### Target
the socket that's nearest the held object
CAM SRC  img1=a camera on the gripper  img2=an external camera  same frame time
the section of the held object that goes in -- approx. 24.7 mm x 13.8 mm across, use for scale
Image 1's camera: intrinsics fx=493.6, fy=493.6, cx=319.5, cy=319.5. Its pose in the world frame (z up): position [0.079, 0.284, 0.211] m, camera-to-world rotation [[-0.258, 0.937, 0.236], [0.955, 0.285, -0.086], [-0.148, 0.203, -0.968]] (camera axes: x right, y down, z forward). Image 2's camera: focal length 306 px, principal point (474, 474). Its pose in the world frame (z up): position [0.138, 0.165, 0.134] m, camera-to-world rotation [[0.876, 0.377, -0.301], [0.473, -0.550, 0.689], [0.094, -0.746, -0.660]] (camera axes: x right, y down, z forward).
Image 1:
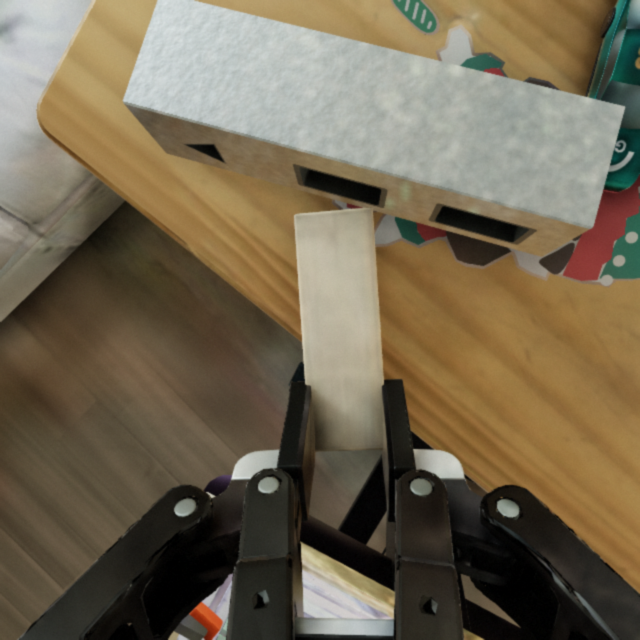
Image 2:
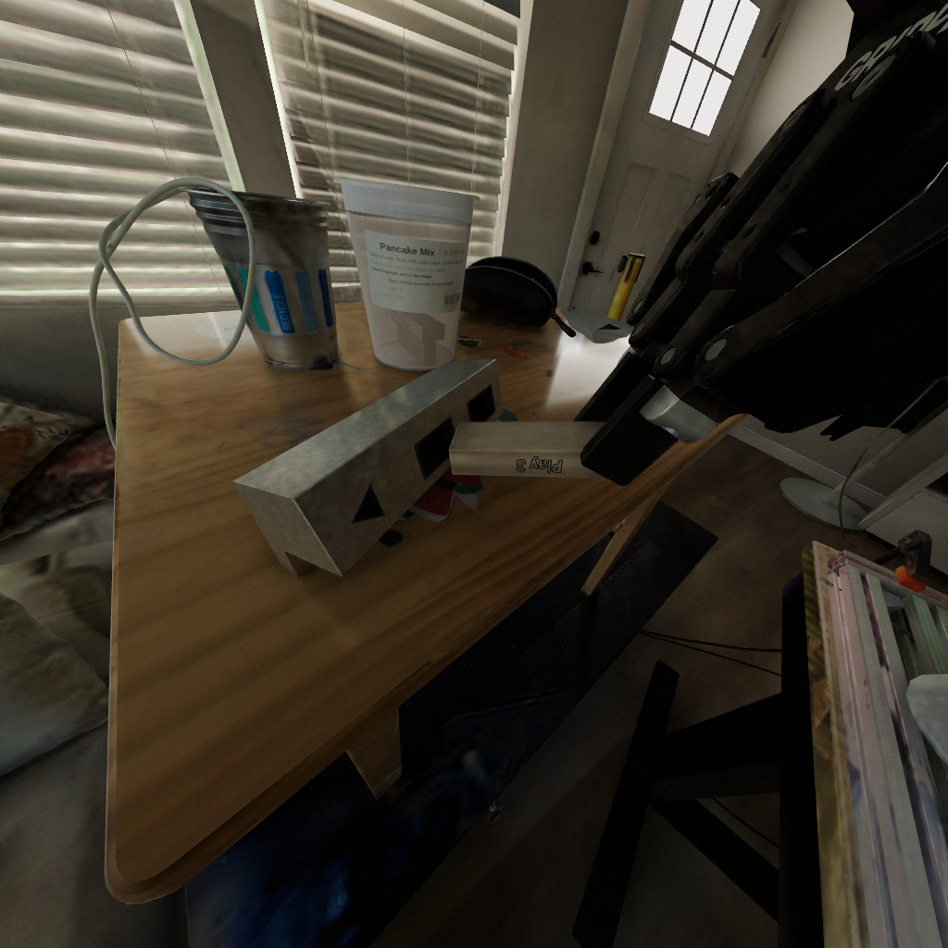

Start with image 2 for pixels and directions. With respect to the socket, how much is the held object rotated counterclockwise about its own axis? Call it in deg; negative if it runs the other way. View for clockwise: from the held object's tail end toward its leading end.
2
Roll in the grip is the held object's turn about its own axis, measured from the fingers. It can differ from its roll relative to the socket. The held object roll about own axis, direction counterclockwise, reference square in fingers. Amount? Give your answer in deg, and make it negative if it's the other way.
2
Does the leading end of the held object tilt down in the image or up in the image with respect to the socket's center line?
down
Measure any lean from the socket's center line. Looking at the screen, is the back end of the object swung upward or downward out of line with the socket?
upward
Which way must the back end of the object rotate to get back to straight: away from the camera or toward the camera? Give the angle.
Toward the camera, 21°
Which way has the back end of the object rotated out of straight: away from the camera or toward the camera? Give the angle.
Away from the camera, 21°
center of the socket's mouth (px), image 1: (340, 187)
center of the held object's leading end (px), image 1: (334, 214)
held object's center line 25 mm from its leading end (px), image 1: (339, 291)
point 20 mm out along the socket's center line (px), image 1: (322, 244)
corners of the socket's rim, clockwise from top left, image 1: (298, 166), (381, 189), (378, 205), (303, 185)
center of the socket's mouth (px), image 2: (438, 446)
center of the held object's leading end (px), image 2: (455, 447)
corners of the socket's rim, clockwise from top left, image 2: (416, 445), (449, 419), (456, 447), (426, 476)
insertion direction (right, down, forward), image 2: [-0.86, -0.13, 0.49]
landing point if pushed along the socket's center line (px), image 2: (439, 445)
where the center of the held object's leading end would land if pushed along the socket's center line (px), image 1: (342, 187)
